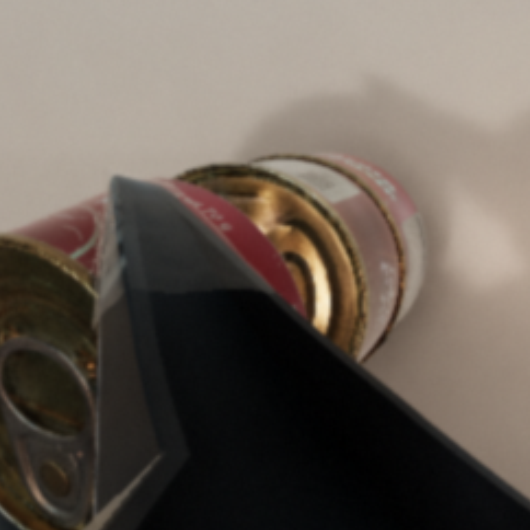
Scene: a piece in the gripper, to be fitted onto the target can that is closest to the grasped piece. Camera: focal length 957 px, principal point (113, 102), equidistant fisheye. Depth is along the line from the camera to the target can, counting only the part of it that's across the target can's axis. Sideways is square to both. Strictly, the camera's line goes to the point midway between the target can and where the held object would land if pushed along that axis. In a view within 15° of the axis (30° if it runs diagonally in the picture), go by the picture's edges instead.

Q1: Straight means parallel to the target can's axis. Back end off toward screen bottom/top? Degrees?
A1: Toward screen bottom, 4.1°
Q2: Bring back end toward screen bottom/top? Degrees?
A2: Toward screen top, 4.1°
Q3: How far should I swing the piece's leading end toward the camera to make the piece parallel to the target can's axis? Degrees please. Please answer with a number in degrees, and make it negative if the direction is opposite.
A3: -17.3
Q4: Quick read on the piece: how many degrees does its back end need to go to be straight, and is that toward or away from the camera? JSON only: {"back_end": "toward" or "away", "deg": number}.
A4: {"back_end": "toward", "deg": 17.3}
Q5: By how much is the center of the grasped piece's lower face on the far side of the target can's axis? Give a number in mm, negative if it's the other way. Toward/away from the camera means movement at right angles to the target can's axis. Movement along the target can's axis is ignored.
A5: 0
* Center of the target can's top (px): (231, 301)
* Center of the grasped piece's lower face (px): (189, 319)
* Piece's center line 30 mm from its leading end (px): (74, 389)
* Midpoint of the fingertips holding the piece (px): (81, 304)
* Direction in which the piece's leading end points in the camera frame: [0.65, -0.20, 0.73]
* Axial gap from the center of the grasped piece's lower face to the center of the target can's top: 20 mm
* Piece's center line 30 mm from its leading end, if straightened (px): (108, 358)
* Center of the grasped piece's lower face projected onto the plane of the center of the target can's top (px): (229, 299)
